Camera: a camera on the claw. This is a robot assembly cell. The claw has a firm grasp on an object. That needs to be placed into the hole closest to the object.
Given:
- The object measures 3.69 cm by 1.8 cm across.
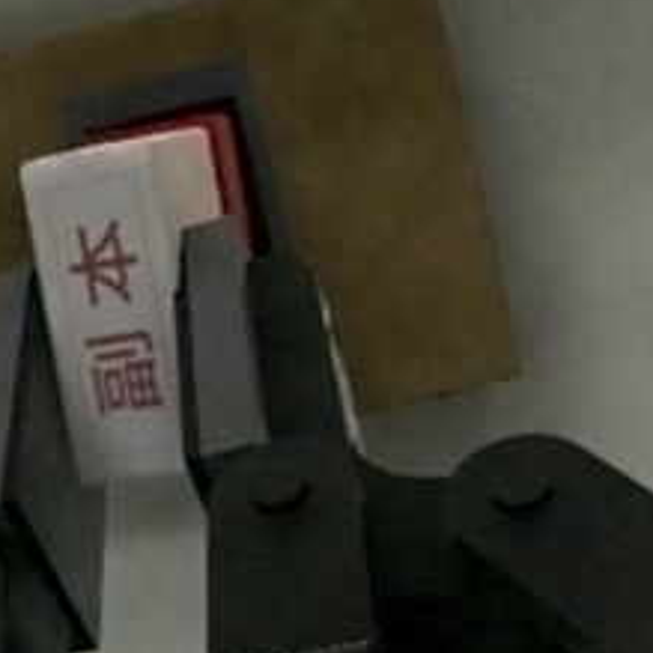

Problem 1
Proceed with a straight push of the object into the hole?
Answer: Not yet. Swing the object's tail end 2 degrees right, pivoting on its leading end. Turn it 3 degrees counterclockwise, as seen from its tail end. Then slide it straight in.
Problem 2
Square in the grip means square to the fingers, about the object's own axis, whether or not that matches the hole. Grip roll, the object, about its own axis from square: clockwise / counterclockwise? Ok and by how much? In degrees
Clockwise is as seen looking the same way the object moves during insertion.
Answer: Clockwise, 5 degrees
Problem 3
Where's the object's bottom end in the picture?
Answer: [189, 252]
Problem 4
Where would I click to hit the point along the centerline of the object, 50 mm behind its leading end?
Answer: [135, 299]
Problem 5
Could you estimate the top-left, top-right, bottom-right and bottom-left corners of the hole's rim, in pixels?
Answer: [81, 129], [235, 92], [301, 371], [148, 404]
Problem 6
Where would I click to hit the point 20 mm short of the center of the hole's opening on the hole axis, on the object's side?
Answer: [180, 264]
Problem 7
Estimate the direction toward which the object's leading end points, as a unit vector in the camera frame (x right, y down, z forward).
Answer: [0.16, -0.04, 0.99]
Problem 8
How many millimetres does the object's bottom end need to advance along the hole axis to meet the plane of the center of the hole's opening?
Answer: Unclear when looking along the axis: roughly 0 to 16 mm. A look from the side would settle it.
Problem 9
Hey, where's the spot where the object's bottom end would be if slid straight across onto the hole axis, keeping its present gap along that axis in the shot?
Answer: [188, 254]
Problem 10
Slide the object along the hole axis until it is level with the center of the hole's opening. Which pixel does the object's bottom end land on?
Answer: [192, 248]
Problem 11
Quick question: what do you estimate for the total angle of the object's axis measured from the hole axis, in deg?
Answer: 2 degrees
